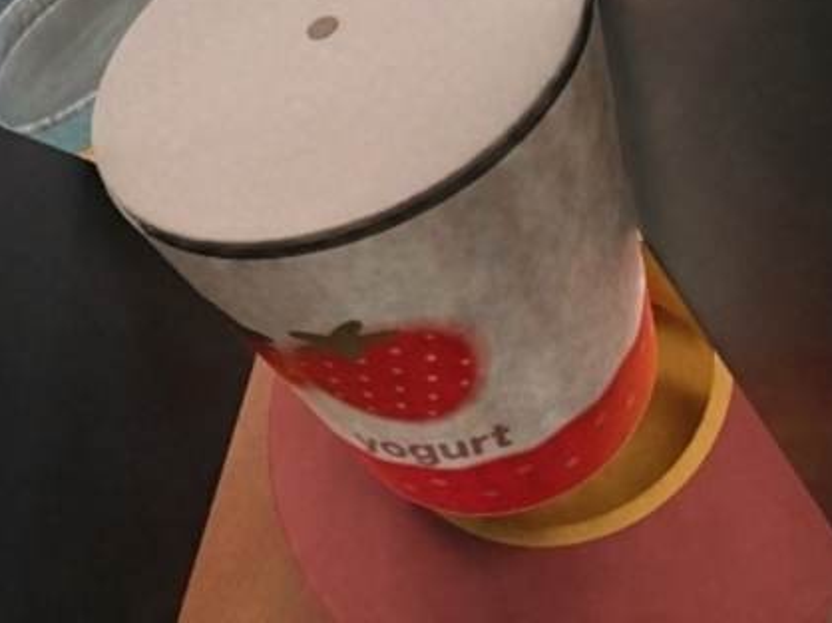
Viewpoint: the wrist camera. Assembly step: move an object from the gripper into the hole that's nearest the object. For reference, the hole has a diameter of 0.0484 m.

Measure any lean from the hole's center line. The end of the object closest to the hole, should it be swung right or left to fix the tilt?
It should be swung right.
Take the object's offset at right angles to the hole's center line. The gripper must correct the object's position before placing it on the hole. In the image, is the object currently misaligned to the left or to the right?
To the left
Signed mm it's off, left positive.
5.3 mm
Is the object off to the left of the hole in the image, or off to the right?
It's off to the left.
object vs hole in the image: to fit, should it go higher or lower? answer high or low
high
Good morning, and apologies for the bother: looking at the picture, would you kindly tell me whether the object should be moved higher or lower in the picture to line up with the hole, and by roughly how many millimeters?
Higher, by 2.2 mm
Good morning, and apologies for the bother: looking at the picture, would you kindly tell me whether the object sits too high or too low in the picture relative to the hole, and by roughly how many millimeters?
Too low, by 2.2 mm
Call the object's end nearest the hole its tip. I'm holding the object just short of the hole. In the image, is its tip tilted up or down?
Down
